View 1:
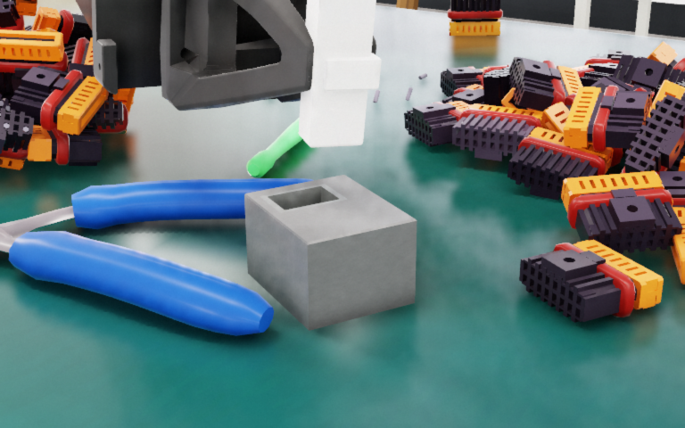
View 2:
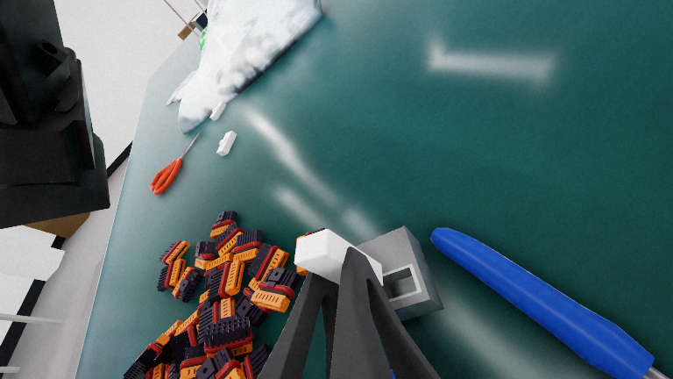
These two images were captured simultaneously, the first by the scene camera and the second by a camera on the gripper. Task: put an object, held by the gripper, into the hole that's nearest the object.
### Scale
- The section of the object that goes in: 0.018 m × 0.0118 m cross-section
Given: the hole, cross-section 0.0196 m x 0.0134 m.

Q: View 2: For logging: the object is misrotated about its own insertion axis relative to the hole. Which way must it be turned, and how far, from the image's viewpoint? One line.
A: counterclockwise 9 degrees
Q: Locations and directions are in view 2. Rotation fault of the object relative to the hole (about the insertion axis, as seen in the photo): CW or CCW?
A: CW
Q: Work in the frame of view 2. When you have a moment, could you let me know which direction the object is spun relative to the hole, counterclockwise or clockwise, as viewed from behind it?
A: Clockwise
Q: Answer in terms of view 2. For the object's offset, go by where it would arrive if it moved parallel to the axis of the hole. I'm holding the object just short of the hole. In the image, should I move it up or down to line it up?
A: up
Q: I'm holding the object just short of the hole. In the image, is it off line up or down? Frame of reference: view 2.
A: down
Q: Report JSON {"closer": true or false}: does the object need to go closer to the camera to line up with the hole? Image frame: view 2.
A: {"closer": true}
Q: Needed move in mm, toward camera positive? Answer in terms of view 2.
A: 7.5 mm
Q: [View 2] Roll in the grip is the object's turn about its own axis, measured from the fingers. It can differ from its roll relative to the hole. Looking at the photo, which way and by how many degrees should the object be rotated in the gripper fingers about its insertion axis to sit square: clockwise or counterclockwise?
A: counterclockwise, 8°
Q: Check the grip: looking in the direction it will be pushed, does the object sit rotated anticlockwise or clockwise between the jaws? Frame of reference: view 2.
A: It sits rotated clockwise between the jaws.
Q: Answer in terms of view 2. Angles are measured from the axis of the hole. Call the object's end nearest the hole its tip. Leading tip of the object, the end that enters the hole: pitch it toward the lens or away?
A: Away
